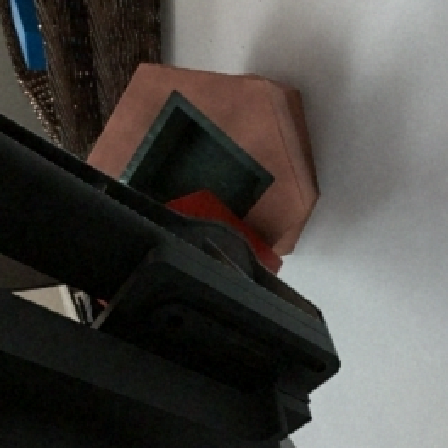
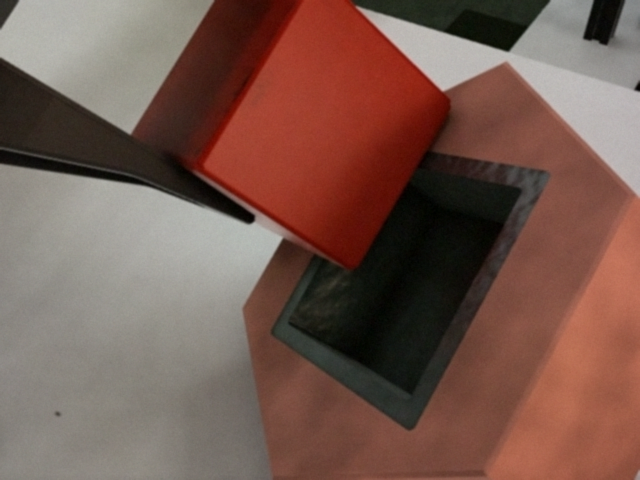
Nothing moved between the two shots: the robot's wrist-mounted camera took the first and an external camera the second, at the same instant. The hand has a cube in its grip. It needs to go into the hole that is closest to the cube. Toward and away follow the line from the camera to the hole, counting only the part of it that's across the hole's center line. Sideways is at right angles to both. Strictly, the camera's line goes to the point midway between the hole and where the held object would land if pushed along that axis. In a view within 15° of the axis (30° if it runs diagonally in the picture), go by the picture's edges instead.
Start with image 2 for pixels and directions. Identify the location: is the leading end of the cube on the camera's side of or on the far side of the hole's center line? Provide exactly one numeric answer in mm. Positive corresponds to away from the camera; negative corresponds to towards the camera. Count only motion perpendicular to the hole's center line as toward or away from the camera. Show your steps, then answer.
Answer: Image 2: leading end at (350, 171), hole at (391, 263)
Image 1: leading end at (214, 260), hole at (187, 185)
Let g be the gap along the axis, d the offset away from image 2's camera, and s the offset downward in image 2
s ≈ -12.9 mm
In image 2 it looks 23.6 mm out along the axis: 0.77 g + 0.64 d + 0.03 s = 23.6
In image 1 it looks 38.1 mm across the axis (down is positive): 0.92 d - 0.4 s = 38.1
Solving: g = 1.4 mm, d = 35.8 mm
So: +35.8

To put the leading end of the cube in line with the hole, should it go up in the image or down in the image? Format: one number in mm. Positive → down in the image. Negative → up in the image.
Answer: +12.9

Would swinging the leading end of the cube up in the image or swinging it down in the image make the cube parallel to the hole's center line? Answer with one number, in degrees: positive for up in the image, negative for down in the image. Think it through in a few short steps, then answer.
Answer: Leading end at (350, 171)
50 mm back along its center line: (210, 64)
If it were straight, that would be at (210, 65)
The difference has a component of 1.3 px up in the image
At about 4.23 px/mm, that's 1.3 / 4.23 = 0.3 mm
Its tail end leans asin(0.3 / 50) = 0° that way
So: 0

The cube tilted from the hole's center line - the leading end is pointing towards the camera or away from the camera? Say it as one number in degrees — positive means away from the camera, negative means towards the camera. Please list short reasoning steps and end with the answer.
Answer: If it were straight, the cube would be seen about 57° from end-on
It's seen about 57° from end-on
Its tail end leans 57 - 57 = 0°
So: 0

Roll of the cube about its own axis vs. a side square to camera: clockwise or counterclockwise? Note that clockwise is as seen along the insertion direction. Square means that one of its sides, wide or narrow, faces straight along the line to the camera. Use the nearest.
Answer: counterclockwise
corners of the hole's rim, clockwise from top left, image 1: (176, 104), (261, 179), (197, 257), (122, 190)
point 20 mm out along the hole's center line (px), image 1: (169, 190)
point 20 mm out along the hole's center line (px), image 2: (334, 224)
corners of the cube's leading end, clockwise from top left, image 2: (347, 90), (456, 102), (355, 274), (264, 228)
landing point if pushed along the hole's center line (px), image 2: (354, 174)
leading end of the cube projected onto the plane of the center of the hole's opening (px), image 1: (215, 259)

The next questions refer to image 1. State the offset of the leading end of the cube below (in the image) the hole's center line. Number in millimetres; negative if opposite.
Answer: +37.6
